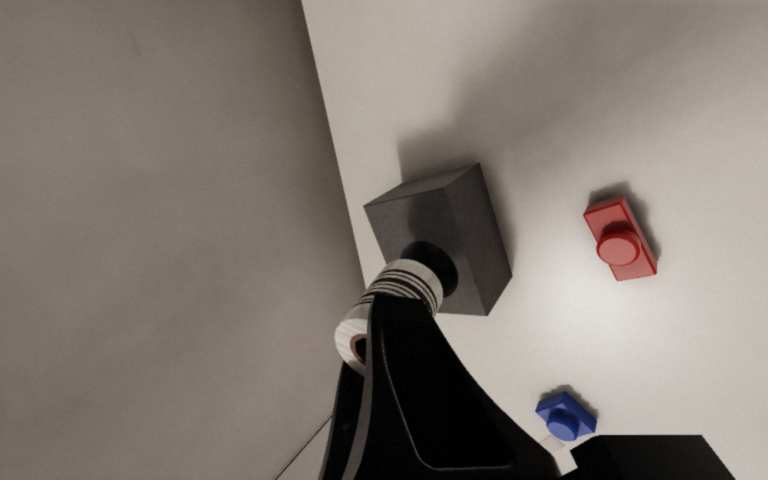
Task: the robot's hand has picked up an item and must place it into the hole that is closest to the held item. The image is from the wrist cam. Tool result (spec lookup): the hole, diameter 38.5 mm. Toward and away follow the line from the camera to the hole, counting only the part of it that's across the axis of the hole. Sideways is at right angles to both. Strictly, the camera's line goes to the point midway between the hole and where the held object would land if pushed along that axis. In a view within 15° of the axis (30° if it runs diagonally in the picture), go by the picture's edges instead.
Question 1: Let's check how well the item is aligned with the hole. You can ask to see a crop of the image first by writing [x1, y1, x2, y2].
[330, 220, 520, 410]
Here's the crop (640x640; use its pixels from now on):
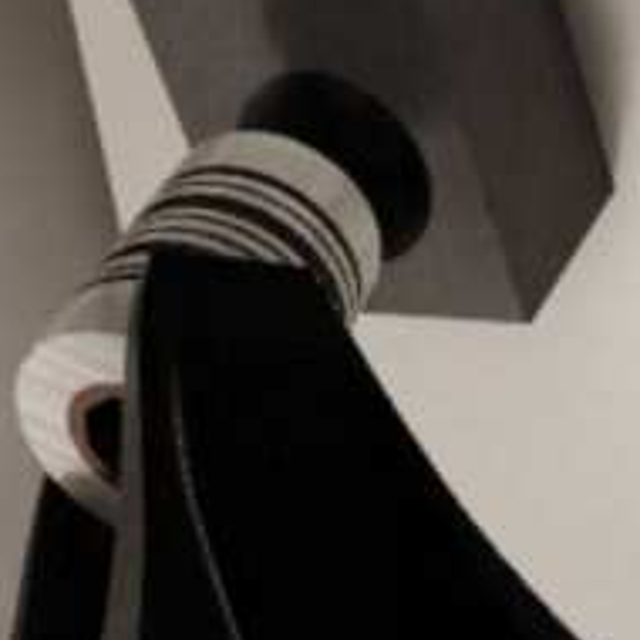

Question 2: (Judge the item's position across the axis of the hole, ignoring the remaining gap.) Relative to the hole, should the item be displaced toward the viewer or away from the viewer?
Away from the viewer

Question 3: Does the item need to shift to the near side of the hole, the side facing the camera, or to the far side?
far

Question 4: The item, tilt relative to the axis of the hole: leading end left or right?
left

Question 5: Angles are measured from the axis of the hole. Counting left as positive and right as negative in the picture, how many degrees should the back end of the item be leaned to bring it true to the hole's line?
9°

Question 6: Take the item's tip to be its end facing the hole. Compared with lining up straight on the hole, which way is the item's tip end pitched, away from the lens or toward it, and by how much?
Away from the lens, 8°

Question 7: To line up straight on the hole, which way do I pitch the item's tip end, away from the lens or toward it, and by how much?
Toward the lens, 8°

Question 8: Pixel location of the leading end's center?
[271, 228]

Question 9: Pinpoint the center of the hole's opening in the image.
[329, 170]

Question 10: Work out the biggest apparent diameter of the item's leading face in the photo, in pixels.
227 px

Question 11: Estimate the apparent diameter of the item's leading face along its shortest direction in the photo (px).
170 px

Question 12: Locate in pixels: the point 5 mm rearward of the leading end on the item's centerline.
[259, 247]

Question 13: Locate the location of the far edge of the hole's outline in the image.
[277, 223]

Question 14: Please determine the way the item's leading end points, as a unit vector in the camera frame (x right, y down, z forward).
[0.41, -0.45, 0.79]

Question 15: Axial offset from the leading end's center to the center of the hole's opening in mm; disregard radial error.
28 mm

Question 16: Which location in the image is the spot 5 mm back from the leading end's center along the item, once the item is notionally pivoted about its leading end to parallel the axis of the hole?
[253, 246]

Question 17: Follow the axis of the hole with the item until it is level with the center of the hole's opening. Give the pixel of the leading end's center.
[358, 140]
